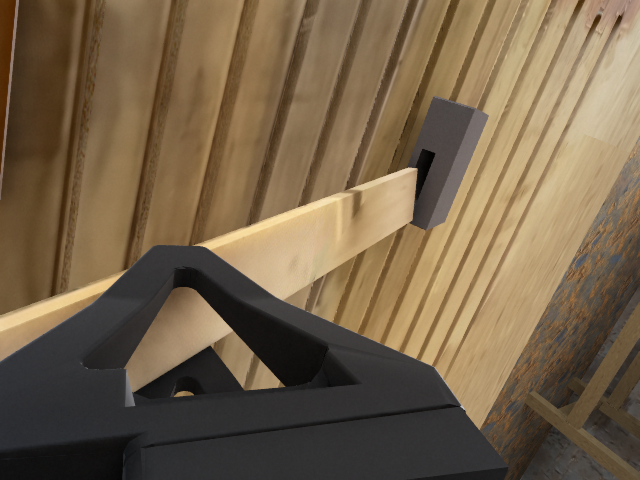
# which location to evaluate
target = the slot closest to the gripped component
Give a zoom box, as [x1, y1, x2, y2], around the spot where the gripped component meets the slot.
[290, 130, 460, 300]
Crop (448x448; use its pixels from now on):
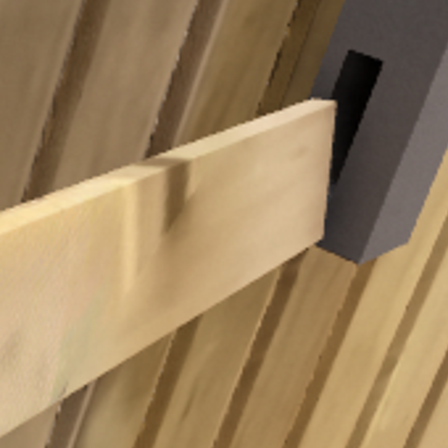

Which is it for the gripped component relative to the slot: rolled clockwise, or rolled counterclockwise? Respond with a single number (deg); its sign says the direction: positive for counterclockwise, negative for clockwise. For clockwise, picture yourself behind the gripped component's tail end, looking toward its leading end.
13.7

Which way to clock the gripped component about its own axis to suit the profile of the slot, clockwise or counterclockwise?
Clockwise

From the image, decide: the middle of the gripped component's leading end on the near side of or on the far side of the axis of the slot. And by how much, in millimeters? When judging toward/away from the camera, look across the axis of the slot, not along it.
4.5 mm to the far side

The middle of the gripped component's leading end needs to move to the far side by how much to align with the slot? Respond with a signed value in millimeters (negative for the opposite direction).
-4.5

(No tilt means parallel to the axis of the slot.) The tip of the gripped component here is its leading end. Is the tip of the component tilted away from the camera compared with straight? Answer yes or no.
no

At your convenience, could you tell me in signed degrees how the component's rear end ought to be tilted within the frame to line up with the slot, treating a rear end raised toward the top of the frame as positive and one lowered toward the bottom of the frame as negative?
+6.8°
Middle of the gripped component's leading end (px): [317, 169]
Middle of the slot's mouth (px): [338, 126]
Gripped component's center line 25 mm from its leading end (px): [268, 193]
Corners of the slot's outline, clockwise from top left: [348, 48], [384, 61], [329, 203], [295, 189]
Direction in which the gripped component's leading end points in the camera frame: [0.55, -0.27, 0.79]
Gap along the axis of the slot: 3.9 mm
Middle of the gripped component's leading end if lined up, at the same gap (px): [333, 127]
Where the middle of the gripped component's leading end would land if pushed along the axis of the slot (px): [323, 168]
